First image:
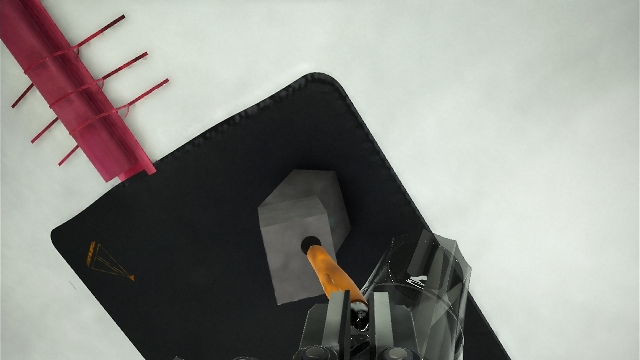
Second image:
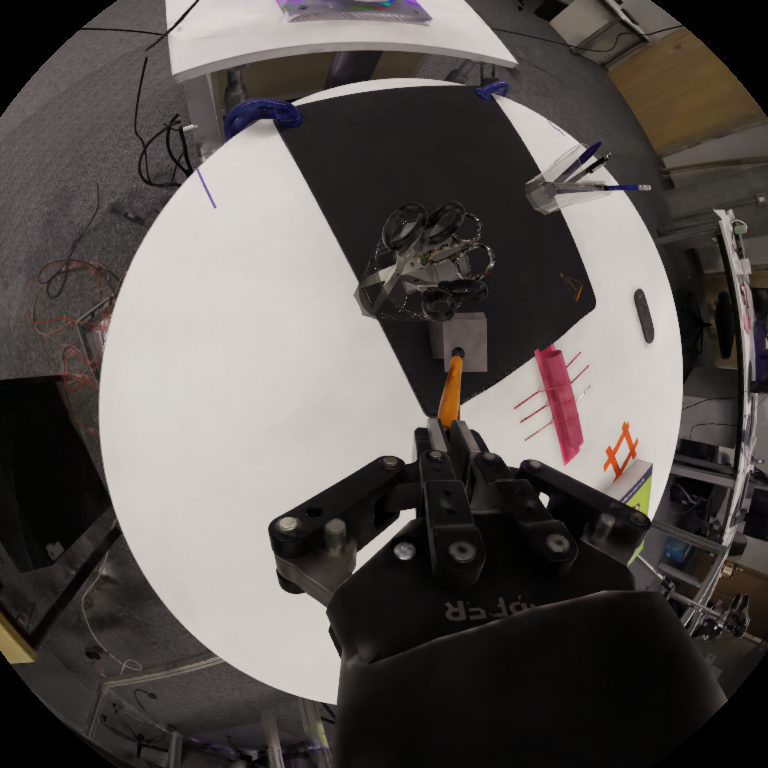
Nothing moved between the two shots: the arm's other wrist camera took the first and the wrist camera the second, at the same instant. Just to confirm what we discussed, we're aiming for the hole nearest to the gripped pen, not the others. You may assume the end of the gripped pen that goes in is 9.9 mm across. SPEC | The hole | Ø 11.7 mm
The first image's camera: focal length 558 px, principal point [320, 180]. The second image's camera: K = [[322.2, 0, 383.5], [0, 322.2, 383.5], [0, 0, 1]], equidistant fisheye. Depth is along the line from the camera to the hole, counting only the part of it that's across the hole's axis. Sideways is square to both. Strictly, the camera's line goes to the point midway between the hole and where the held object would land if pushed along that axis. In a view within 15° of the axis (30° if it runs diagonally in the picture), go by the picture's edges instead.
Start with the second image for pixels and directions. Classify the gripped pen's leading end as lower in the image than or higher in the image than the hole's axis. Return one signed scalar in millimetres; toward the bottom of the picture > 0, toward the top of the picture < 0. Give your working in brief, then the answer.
Leading end at [457, 353], hole at [458, 353]
Gap along the axis ≈ 2.3 mm
Pushed straight in, it lands at [457, 353]
Its miss has a component of 0.5 px toward the top of the picture
Scale that way ≈ 1.1 px/mm
Offset = 0.5 / 1.1 = 0.5 mm
=> -0.5
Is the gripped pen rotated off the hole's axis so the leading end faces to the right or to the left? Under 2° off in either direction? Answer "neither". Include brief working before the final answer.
Leading end at [457, 353]
50 mm back along its center line: [454, 378]
If it were straight, that would be at [455, 370]
The difference has a component of 0.9 px to the left
At about 1.36 px/mm, that's 0.9 / 1.36 = 0.7 mm
Its tail end leans asin(0.7 / 50) = 1° that way, so its leading end points to the right
=> neither
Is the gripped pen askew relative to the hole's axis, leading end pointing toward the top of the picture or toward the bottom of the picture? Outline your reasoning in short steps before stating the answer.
Leading end at [457, 353]
50 mm back along its center line: [454, 378]
If it were straight, that would be at [455, 370]
The difference has a component of 7.7 px toward the bottom of the picture
At about 1.31 px/mm, that's 7.7 / 1.31 = 5.9 mm
Its tail end leans asin(5.9 / 50) = 7° that way, so its leading end points toward the top of the picture
=> up
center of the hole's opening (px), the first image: [311, 245]
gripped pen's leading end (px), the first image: [312, 247]
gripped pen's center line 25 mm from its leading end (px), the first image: [318, 256]
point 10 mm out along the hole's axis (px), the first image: [313, 251]
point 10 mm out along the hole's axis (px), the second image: [457, 356]
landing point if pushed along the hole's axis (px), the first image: [311, 246]
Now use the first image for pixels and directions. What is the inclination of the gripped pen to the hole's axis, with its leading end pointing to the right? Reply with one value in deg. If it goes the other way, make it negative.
-3
